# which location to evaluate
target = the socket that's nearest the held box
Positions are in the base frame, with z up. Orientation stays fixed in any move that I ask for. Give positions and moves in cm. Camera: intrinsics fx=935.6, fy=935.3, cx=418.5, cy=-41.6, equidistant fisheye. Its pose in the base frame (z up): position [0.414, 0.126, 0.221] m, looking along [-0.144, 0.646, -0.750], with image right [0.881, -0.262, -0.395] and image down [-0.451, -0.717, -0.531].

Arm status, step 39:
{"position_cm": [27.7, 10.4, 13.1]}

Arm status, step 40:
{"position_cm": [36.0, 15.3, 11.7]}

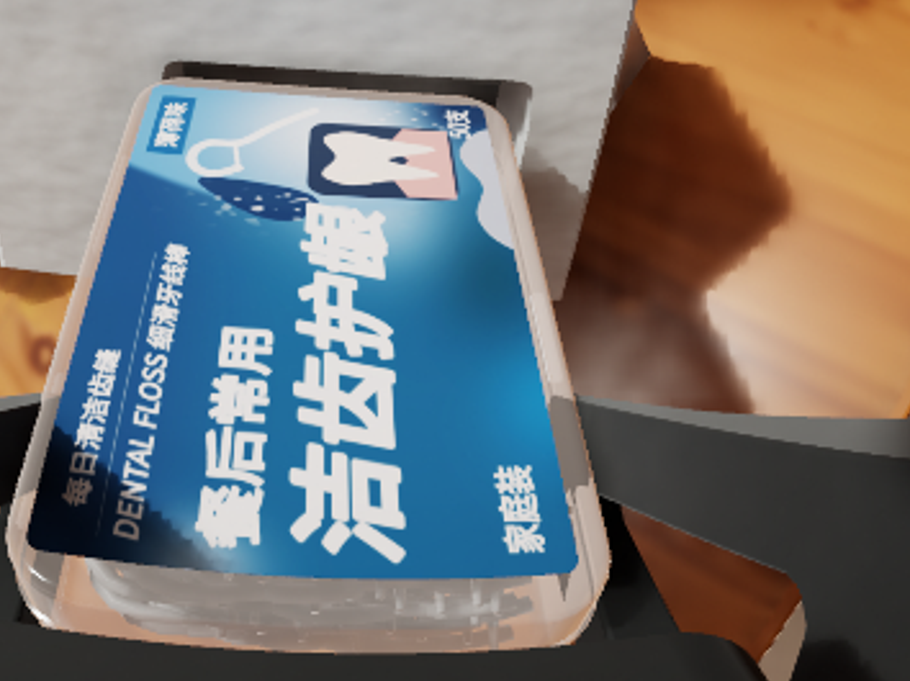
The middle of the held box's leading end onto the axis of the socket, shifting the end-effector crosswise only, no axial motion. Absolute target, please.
[36.3, 15.2, 11.5]
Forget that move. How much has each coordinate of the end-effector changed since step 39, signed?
[8.3, 4.9, -1.4]
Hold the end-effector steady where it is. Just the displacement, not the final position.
[0.0, 0.0, 0.0]
